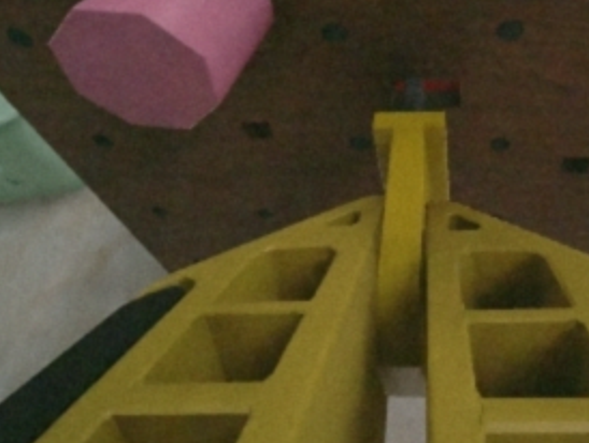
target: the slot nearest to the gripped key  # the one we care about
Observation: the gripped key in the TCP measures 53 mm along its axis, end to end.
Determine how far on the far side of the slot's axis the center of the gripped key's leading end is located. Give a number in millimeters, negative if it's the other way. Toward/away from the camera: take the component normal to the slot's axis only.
-2
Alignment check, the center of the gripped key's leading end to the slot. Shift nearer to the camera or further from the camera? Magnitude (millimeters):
Further, 2 mm
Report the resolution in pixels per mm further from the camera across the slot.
2.8
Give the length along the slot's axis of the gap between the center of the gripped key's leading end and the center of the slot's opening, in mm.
4 mm
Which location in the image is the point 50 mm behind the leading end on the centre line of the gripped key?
[403, 356]
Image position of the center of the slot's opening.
[425, 94]
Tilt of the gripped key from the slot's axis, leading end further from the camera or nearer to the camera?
Further
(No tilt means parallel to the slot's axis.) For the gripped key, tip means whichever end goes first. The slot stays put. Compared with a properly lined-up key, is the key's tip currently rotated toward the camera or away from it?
The tip is rotated 2.2° away from the camera.
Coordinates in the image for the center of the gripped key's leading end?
[416, 101]
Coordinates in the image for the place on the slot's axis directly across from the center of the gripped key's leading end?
[424, 106]
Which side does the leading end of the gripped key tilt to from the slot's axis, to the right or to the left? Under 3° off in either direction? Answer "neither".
neither
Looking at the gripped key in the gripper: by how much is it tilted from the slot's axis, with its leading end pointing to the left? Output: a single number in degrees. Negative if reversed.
+1.2
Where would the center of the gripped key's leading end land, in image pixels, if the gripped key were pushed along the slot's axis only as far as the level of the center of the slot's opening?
[417, 89]
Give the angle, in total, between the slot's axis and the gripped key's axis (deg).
2.5°
